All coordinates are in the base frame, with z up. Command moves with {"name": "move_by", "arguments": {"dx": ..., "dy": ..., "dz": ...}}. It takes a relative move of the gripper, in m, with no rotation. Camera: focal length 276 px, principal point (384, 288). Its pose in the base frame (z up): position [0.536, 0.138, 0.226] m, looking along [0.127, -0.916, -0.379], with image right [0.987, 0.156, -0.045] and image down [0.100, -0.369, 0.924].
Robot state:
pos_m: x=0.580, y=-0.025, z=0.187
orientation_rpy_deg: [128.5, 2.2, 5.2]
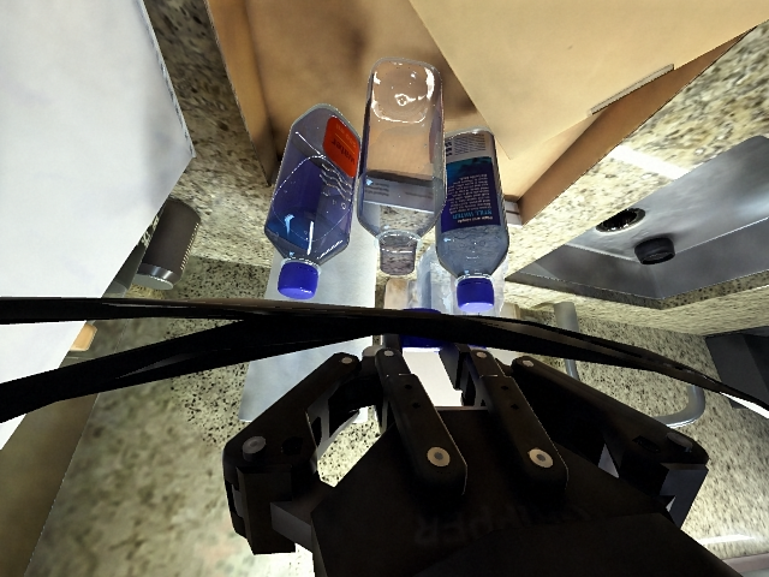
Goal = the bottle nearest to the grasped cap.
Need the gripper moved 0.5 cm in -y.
{"name": "move_by", "arguments": {"dx": 0.000, "dy": -0.005, "dz": 0.000}}
